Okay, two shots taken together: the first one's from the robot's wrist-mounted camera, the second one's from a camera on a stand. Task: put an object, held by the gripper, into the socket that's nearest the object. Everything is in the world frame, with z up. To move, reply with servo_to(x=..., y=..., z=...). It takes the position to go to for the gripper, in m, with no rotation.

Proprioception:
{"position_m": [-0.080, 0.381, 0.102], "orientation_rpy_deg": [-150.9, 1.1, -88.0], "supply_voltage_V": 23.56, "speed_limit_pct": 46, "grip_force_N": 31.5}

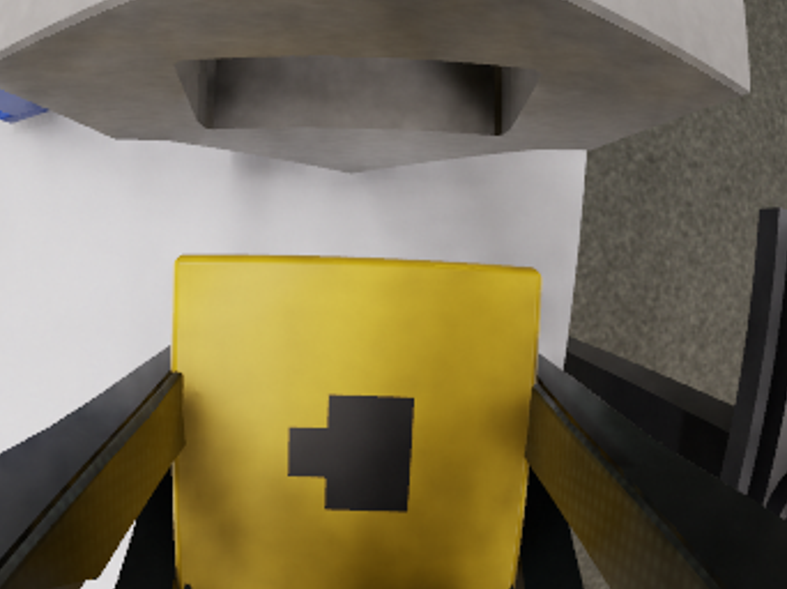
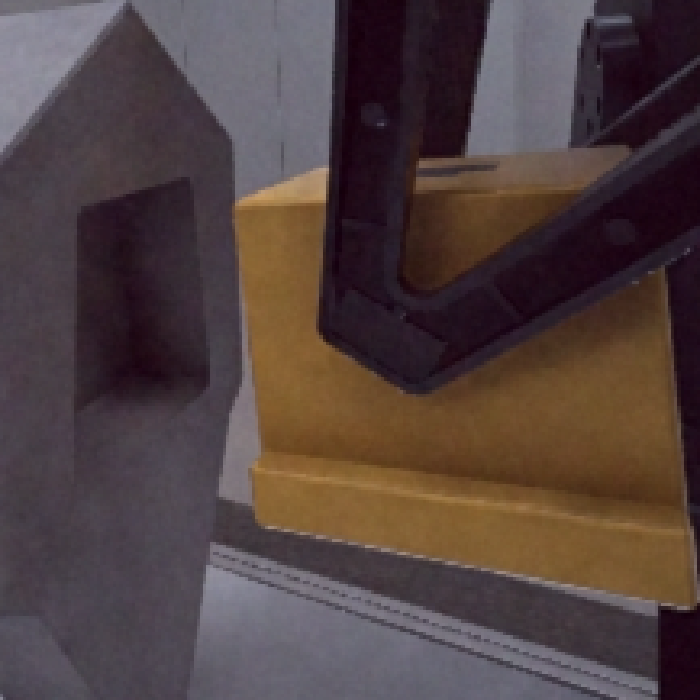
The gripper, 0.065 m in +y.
servo_to(x=-0.080, y=0.446, z=0.102)
